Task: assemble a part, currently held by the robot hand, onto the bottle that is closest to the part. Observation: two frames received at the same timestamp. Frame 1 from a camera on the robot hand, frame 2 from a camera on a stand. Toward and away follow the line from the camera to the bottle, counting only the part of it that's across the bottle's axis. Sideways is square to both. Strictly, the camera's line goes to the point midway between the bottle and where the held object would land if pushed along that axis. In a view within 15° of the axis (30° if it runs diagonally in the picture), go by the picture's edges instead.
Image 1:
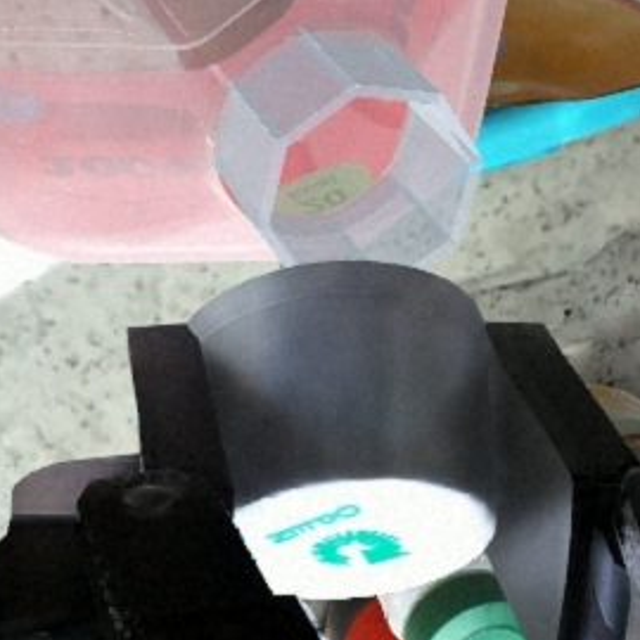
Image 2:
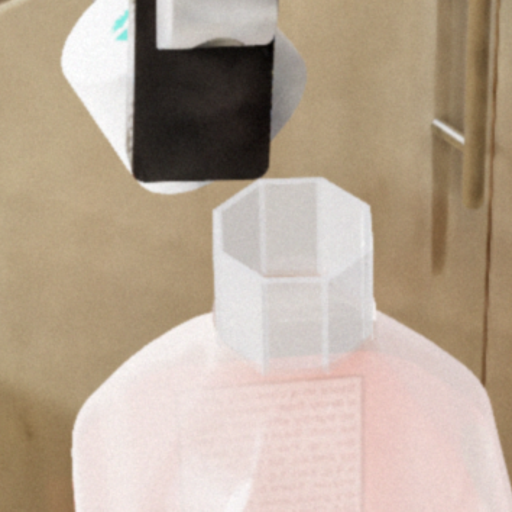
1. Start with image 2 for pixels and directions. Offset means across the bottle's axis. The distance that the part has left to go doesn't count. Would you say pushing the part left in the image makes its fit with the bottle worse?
Yes

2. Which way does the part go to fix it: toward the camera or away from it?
Toward the camera, 8.0 mm.

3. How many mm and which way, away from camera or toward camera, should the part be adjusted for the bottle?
8.0 mm toward the camera.

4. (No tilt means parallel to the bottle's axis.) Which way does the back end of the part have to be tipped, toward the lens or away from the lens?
Toward the lens

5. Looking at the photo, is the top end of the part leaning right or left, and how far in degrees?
Left, 31°

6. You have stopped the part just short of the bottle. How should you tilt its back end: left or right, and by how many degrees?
Right, 31°
